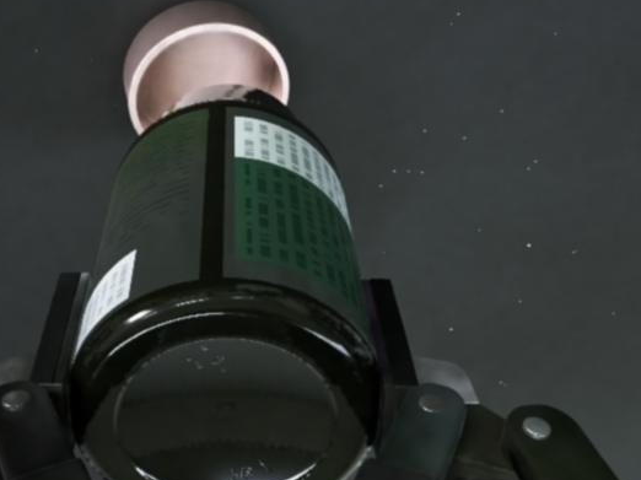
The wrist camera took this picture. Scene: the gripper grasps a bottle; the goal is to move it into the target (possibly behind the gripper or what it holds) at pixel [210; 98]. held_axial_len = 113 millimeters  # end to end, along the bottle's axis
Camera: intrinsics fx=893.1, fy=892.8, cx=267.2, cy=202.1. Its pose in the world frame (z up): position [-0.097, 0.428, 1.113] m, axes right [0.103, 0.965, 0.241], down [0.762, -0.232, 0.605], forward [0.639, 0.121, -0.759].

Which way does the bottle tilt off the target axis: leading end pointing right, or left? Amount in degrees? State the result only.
10° right
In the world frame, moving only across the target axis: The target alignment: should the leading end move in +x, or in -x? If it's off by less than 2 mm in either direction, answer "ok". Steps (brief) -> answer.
Move right ≈ 0.8 mm, along [-0.15, 0.99, 0.00]
Move away from the camera ≈ -3.6 mm, along [0.99, 0.15, 0.00]
x: 0.8 × -0.15 + -3.6 × 0.99 = -3.7 mm
So: -x
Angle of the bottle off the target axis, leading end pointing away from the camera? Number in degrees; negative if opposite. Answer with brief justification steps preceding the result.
Leading end at (229, 155)
50 mm back along its center line: (228, 247)
If it were straight, that would be at (268, 262)
The difference has a component of 24.7 px toward the camera
At about 2.8 px/mm, that's 24.7 / 2.8 = 8.8 mm
Its rear end leans asin(8.8 / 50) = 10° that way, so its leading end points away from the camera
So: 10
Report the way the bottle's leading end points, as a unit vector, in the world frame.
[0.15, 0.19, -0.97]
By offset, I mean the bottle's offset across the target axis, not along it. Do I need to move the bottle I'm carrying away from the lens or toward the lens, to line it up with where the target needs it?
I need to move it toward the lens.
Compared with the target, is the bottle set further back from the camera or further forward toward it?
Further back
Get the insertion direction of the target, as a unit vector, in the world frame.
[0.00, 0.00, -1.00]
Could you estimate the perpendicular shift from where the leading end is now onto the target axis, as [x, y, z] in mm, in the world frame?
[-3.7, 0.2, 0.0]
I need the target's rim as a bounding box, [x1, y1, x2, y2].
[136, 30, 281, 159]
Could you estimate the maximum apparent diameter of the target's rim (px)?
150
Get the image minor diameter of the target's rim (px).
125
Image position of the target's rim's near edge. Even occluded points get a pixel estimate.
(187, 35)
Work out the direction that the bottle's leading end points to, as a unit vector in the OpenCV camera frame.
[-0.03, -0.52, 0.85]
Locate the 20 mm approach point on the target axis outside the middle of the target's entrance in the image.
(223, 131)
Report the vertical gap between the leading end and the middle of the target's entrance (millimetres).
27.9
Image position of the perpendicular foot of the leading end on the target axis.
(228, 145)
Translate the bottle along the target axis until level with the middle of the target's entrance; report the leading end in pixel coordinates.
(211, 107)
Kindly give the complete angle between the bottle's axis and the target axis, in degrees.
14
